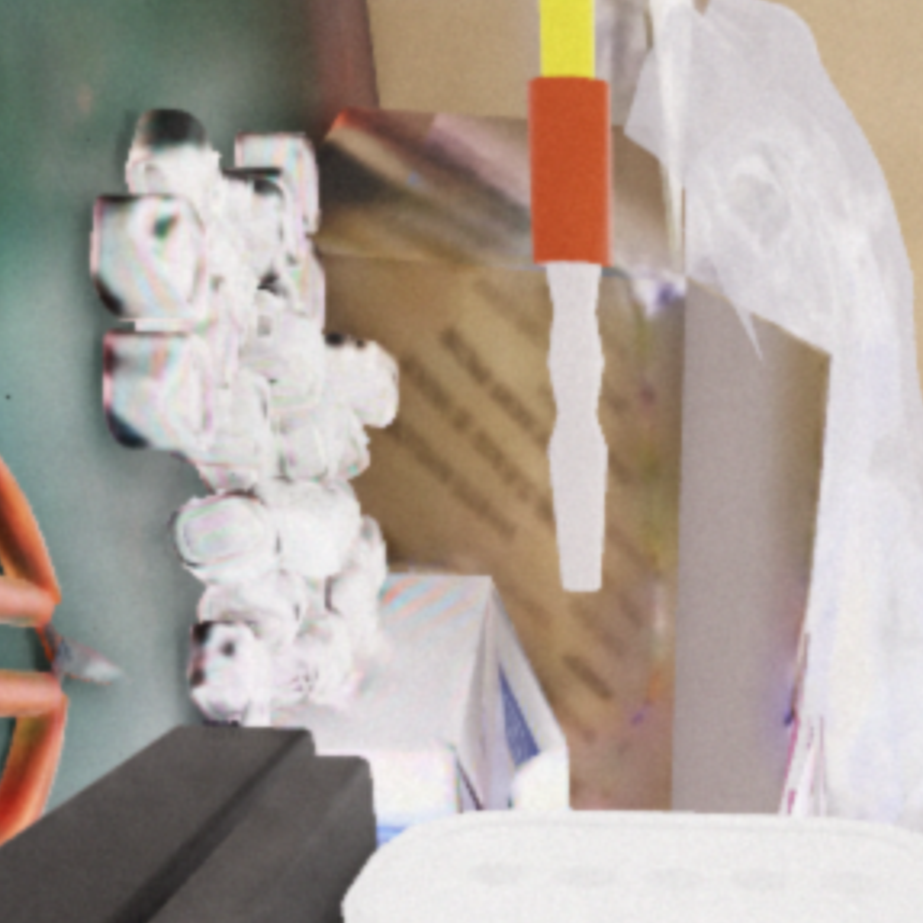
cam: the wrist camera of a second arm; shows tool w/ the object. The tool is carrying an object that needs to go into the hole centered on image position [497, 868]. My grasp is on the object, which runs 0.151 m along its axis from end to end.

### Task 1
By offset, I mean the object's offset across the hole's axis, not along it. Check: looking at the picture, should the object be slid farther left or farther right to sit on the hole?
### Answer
Farther left
